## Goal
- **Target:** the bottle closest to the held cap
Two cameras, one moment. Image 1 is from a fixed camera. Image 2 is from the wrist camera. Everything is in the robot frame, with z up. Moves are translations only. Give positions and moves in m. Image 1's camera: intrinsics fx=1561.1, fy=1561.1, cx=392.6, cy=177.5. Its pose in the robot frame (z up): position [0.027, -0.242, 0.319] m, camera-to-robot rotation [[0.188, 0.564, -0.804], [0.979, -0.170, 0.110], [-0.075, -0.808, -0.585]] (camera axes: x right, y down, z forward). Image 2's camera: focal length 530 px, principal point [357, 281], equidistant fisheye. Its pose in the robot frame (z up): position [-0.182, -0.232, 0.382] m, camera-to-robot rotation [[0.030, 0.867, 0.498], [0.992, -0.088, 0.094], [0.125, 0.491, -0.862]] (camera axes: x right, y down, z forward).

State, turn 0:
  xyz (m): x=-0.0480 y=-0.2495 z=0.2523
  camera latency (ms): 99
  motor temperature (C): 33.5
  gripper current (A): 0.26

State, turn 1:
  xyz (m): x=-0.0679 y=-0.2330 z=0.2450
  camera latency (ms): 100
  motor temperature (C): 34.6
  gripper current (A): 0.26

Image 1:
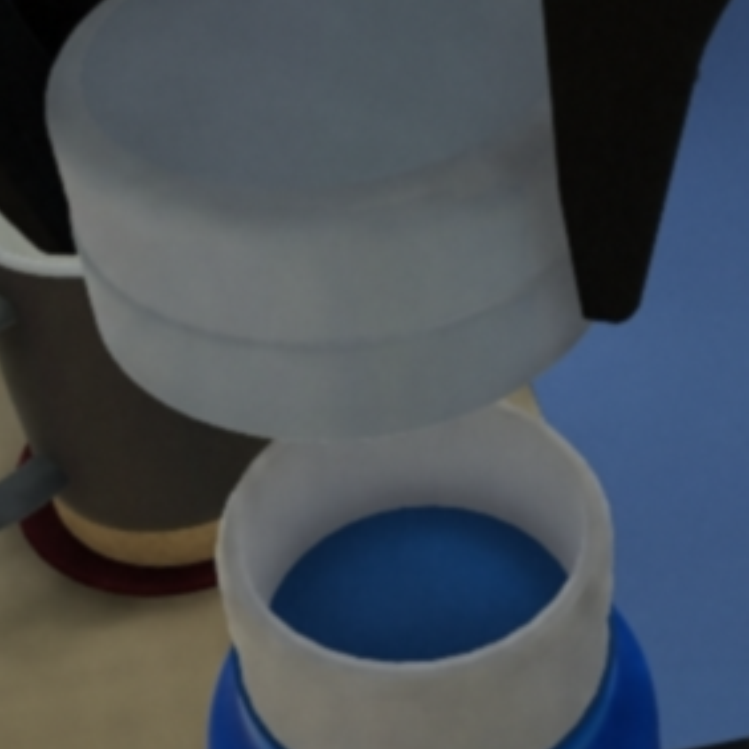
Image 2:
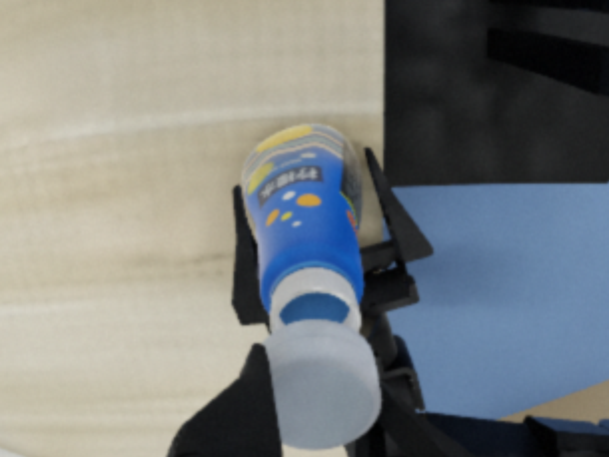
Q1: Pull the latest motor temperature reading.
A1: 34.6 C

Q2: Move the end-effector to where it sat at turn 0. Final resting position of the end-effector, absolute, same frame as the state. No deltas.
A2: x=-0.0480 y=-0.2495 z=0.2523

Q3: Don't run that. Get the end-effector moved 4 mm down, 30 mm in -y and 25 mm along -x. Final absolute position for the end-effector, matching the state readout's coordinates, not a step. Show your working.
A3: Now at x=-0.0679 y=-0.2330 z=0.2450
Move by x=-0.0250 y=-0.0300 z=-0.0040
x: -0.0679 - 0.0250 = -0.0929
y: -0.2330 - 0.0300 = -0.2630
z: 0.2450 - 0.0040 = 0.2410
Answer: x=-0.0929 y=-0.2630 z=0.2410
